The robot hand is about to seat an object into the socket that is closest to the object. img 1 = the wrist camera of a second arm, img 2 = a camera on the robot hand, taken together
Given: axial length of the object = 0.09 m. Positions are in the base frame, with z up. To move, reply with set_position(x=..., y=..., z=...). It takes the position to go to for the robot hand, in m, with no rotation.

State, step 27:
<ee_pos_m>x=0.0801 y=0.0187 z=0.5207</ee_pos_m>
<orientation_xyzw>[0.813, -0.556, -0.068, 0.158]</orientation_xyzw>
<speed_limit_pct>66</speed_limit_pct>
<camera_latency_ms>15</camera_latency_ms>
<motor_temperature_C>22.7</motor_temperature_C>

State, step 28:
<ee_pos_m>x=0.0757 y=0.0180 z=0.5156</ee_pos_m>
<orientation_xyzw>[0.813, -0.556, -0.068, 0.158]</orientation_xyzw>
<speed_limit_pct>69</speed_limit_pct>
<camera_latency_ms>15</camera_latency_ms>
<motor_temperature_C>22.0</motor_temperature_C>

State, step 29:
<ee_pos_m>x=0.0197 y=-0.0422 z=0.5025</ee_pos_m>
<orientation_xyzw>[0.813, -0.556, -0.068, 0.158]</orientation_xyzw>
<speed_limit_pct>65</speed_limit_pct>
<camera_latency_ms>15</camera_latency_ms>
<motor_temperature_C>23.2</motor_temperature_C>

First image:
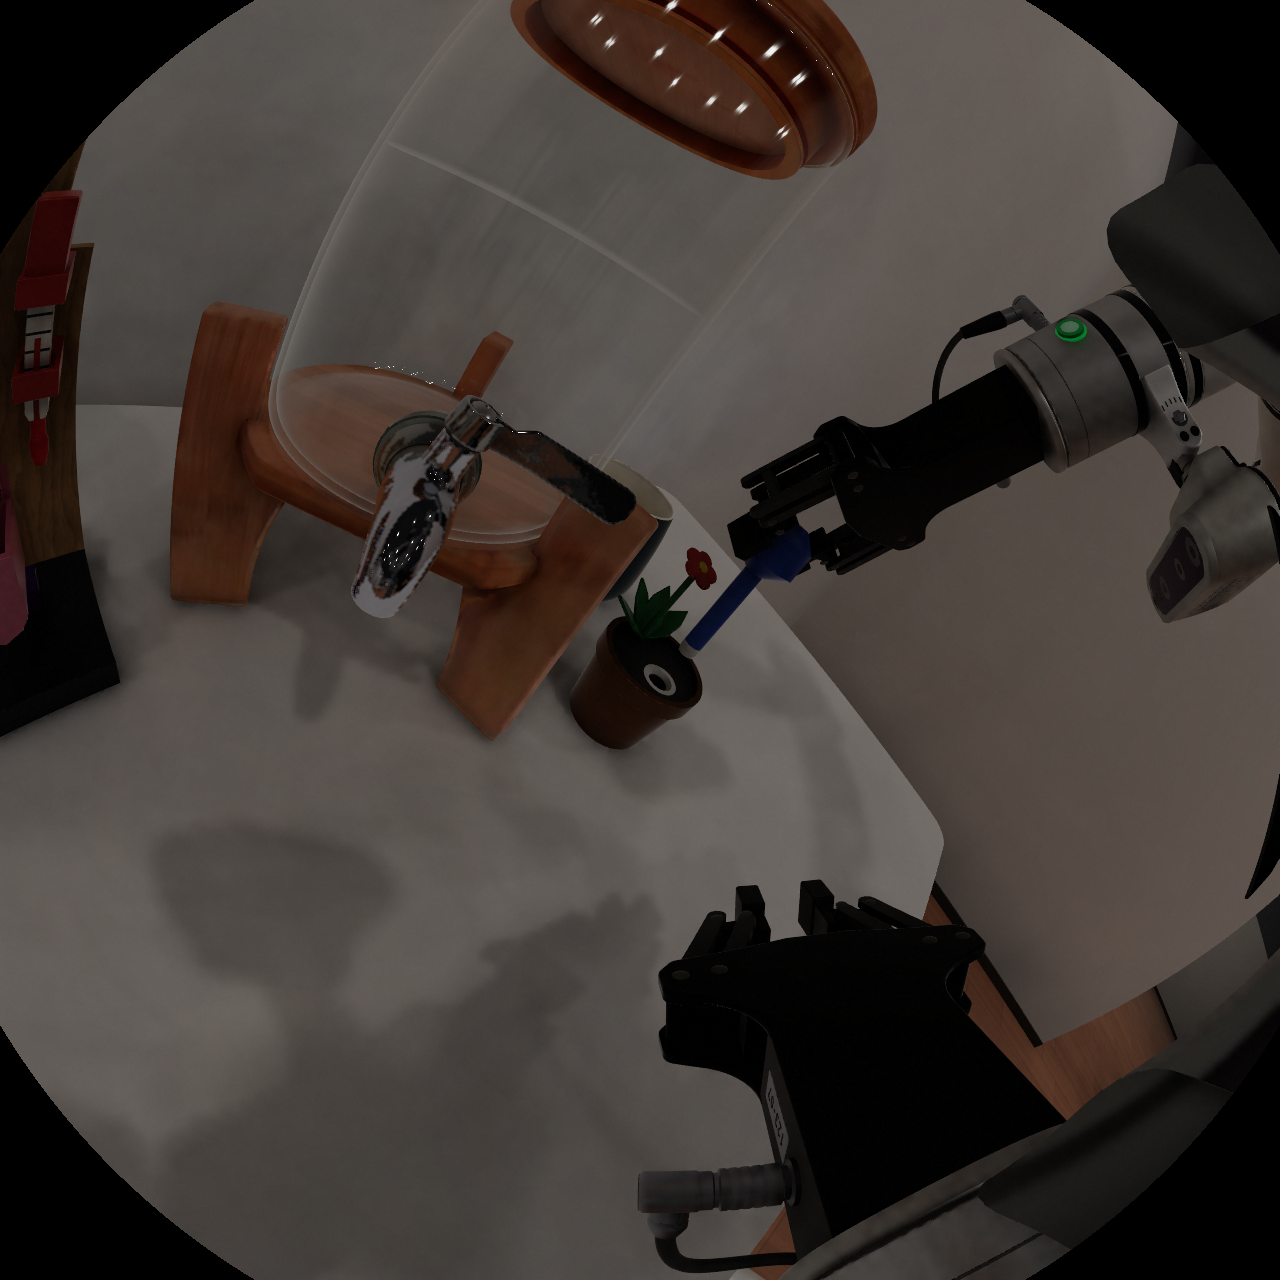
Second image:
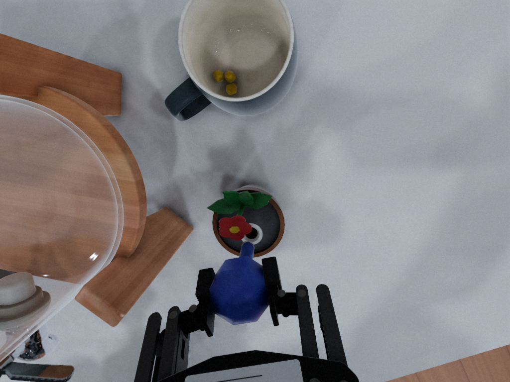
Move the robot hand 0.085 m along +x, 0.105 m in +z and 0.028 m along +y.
set_position(x=0.1047, y=-0.0142, z=0.6075)
